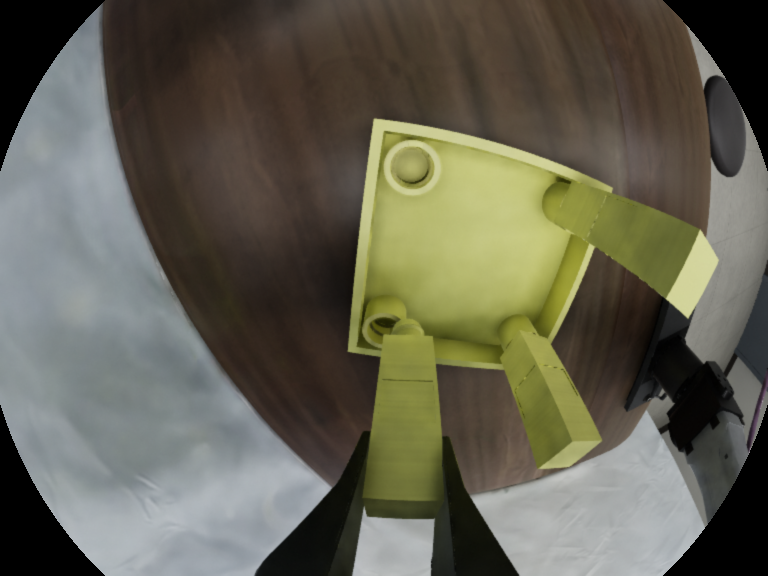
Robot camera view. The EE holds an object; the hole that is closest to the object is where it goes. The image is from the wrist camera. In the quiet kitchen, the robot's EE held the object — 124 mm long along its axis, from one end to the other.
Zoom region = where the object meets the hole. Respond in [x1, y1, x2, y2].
[320, 260, 470, 410]
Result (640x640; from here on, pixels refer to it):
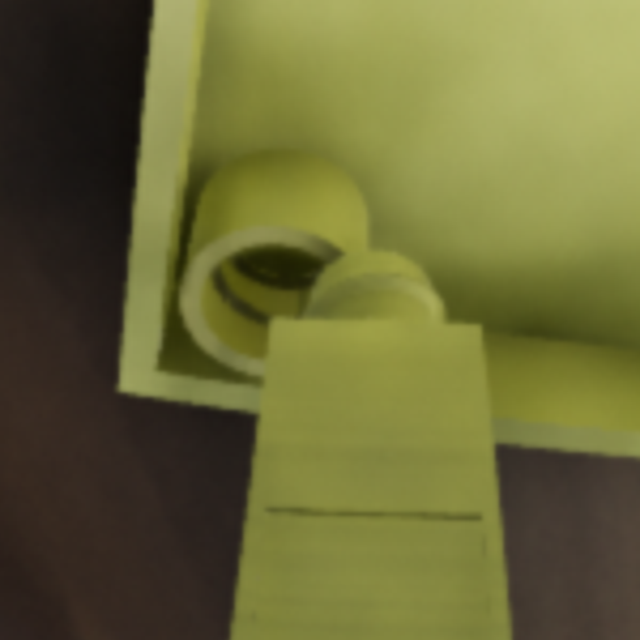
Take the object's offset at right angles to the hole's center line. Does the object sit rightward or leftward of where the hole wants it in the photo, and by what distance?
Rightward, 16.3 mm
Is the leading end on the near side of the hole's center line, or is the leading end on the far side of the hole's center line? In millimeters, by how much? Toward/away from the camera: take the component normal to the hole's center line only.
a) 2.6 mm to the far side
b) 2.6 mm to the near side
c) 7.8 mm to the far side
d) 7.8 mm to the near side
b
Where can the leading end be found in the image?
(371, 298)
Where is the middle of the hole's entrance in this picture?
(274, 305)
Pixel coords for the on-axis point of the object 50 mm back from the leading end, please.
(368, 521)
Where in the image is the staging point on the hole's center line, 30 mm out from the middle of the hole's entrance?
(262, 426)
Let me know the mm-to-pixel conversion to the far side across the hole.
4.7
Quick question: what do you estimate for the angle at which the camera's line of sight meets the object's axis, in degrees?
37 deg
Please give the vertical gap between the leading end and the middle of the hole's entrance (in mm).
0.7 mm
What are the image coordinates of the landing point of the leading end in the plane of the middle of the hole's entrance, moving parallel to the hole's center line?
(371, 296)
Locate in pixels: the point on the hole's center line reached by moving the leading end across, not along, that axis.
(273, 307)
